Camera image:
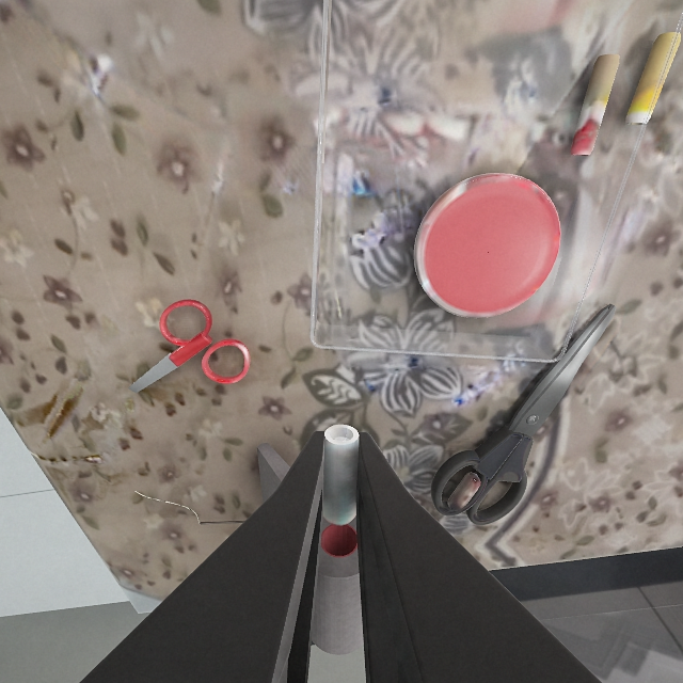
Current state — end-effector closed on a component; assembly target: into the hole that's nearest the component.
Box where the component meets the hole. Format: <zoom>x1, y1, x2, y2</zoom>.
<zoom>220, 350, 480, 610</zoom>
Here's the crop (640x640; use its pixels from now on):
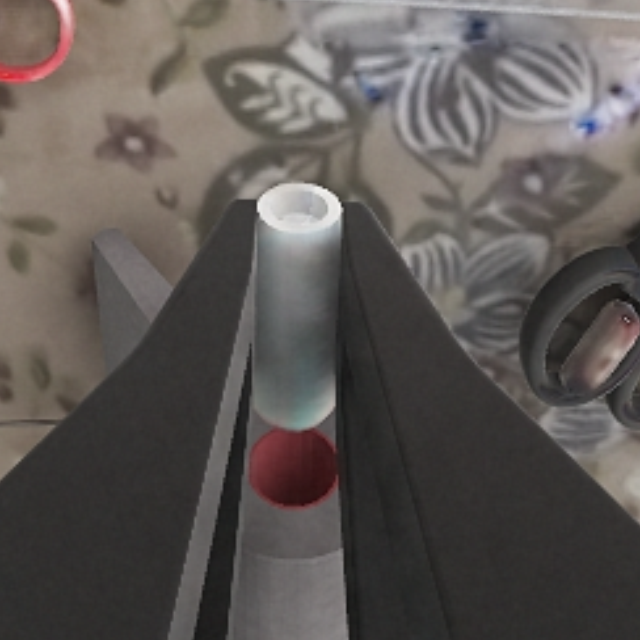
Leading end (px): [292, 400]
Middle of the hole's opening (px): [294, 465]
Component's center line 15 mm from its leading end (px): [296, 302]
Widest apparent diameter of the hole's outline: 87 px
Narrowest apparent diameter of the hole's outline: 78 px
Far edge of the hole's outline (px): [294, 427]
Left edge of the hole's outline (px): [250, 465]
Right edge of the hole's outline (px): [338, 465]
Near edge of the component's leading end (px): [292, 437]
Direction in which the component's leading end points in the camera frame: [-0.03, 0.93, 0.37]
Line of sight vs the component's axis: 43 degrees
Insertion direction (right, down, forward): [-0.01, 0.91, 0.42]
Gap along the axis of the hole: 0.0166 m
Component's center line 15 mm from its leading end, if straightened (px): [293, 307]
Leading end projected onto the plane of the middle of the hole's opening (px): [292, 492]
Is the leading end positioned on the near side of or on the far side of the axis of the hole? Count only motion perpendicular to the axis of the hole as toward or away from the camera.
Near side
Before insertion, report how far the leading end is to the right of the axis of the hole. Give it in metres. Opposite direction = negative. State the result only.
-0.0003
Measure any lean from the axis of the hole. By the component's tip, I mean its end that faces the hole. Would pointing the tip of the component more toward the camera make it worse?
Yes
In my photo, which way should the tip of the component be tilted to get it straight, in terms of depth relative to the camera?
Away from the camera
